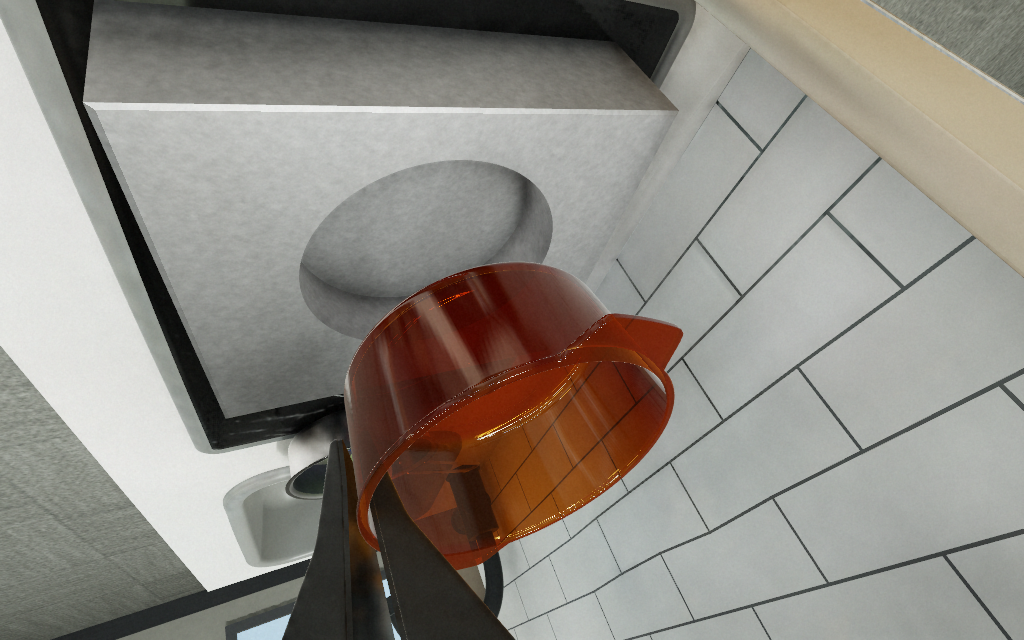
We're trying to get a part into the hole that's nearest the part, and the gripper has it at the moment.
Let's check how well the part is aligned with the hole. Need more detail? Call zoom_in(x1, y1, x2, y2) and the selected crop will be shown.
zoom_in(190, 100, 730, 640)
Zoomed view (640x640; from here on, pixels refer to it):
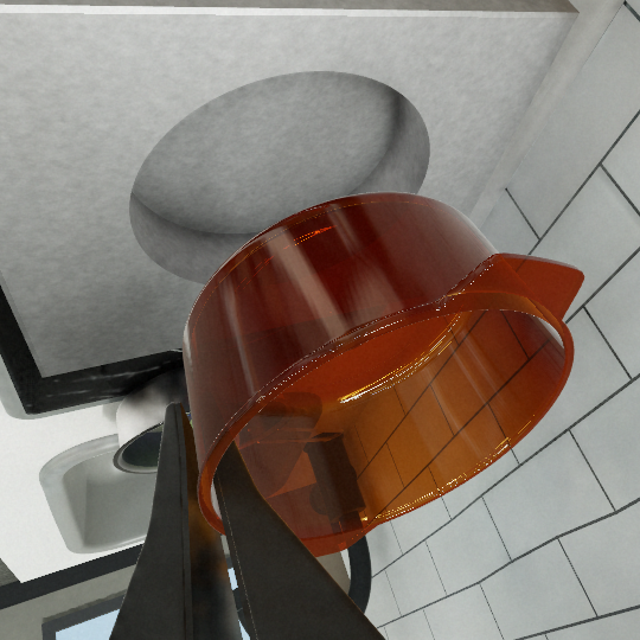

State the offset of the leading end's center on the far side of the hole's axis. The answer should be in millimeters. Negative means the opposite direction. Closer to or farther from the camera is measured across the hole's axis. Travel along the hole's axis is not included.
4.6

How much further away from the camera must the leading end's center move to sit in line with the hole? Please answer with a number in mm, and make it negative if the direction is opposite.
-4.6

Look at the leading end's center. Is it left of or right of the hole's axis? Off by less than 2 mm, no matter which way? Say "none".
none

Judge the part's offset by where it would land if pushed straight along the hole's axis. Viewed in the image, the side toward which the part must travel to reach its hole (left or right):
Left

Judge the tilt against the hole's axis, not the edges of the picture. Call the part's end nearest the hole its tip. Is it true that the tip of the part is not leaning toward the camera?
Yes
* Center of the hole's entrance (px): (291, 198)
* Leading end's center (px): (342, 312)
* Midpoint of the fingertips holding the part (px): (197, 413)
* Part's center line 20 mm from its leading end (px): (371, 373)
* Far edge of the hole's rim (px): (321, 271)
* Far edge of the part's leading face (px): (372, 384)
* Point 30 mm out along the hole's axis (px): (325, 284)
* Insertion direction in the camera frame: [-0.37, -0.79, 0.50]
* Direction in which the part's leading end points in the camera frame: [-0.38, -0.66, 0.65]
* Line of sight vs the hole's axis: 51°
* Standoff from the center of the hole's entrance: 37.2 mm
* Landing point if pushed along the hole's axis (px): (299, 206)
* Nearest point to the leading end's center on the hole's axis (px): (335, 307)
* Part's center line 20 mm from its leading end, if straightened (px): (370, 381)
